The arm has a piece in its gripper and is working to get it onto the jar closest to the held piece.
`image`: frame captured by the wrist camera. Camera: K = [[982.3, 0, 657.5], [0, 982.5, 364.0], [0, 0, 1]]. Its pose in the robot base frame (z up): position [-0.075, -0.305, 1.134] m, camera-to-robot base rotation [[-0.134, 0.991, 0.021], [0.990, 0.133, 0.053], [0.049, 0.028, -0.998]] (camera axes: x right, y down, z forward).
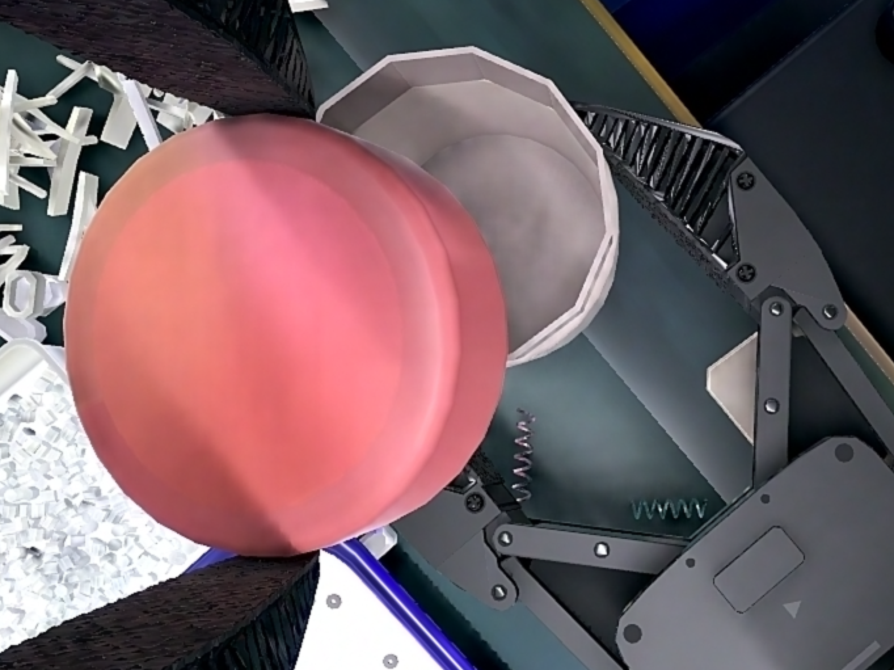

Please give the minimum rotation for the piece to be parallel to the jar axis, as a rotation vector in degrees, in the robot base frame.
[-15, -2, 0]

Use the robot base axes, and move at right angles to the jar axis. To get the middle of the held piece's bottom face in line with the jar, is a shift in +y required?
yes

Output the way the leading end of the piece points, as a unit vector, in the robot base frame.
[-0.04, 0.27, -0.96]

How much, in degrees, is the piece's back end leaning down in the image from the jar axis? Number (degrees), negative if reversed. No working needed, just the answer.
0

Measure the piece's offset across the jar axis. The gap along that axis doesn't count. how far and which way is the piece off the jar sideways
22 mm left

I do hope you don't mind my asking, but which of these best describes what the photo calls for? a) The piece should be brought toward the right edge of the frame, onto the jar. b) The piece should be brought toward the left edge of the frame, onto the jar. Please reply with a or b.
a

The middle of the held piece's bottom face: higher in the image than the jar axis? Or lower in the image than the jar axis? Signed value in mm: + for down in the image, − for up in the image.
28

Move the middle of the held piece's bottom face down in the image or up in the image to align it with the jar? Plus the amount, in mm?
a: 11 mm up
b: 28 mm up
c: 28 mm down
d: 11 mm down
b

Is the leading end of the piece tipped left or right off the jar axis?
right

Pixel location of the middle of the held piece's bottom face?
(326, 336)

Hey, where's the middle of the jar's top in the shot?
(450, 209)

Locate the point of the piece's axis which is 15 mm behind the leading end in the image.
(282, 336)

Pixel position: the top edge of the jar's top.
(449, 46)

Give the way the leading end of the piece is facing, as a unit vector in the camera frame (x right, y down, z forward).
[0.22, -0.03, 0.97]

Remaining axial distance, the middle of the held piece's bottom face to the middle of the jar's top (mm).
Hard to tell from nearly end-on: roughly 1 to 25 mm. A side view would settle it.

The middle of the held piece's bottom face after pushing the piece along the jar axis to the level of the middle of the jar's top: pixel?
(352, 336)

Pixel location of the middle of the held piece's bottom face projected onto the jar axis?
(434, 196)

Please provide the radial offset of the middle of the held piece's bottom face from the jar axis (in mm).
36
